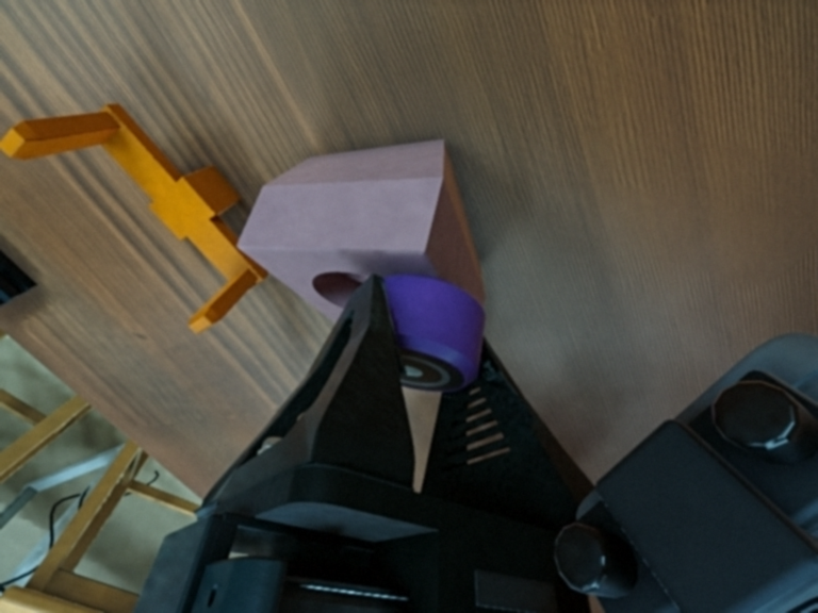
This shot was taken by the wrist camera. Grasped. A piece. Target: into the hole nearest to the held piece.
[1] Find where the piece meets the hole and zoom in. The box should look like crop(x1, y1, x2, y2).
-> crop(240, 70, 700, 530)
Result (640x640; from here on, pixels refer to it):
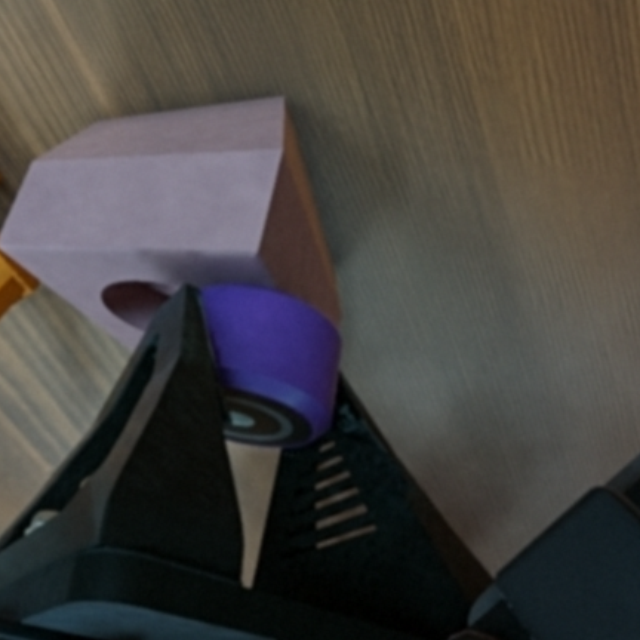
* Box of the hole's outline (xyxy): [101, 280, 254, 349]
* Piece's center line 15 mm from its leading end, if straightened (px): x=245, y=377
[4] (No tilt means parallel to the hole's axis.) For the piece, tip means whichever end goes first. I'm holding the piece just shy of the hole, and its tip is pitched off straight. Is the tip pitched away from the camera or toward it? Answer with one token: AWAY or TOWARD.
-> AWAY
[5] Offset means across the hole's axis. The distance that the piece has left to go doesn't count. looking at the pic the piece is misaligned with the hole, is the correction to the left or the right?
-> to the left
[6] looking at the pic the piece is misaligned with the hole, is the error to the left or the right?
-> to the right
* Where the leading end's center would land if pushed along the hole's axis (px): x=260, y=315
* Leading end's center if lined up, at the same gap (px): x=174, y=328
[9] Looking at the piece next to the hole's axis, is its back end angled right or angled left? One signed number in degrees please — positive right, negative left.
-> 0
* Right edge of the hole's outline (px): x=253, y=338
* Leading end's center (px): x=257, y=325
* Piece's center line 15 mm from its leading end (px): x=246, y=375
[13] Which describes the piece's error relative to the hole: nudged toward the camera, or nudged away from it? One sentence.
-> It's nudged toward the camera.
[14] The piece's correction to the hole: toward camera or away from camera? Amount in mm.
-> Away from camera, 19.5 mm.
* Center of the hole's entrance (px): x=177, y=318
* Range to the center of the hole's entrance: 16.7 cm
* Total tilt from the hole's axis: 7 degrees
